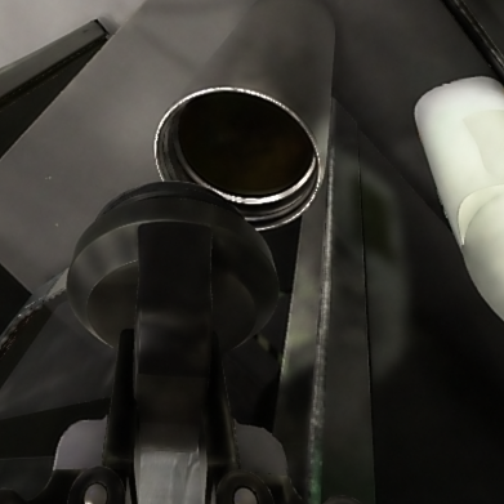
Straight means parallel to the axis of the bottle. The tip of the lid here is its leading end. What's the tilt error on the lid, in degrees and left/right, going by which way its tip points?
19° left
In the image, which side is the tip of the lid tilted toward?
Left
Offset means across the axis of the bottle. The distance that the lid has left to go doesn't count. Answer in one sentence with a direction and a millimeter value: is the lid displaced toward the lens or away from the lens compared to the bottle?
It is displaced 24.5 mm away from the lens.
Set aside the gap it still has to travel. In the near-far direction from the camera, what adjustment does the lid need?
Move it nearer the camera.
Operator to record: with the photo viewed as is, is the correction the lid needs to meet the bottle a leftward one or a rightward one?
Rightward
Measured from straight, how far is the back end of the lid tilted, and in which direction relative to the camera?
6°, toward the camera
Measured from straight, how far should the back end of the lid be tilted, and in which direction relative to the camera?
6°, away from the camera
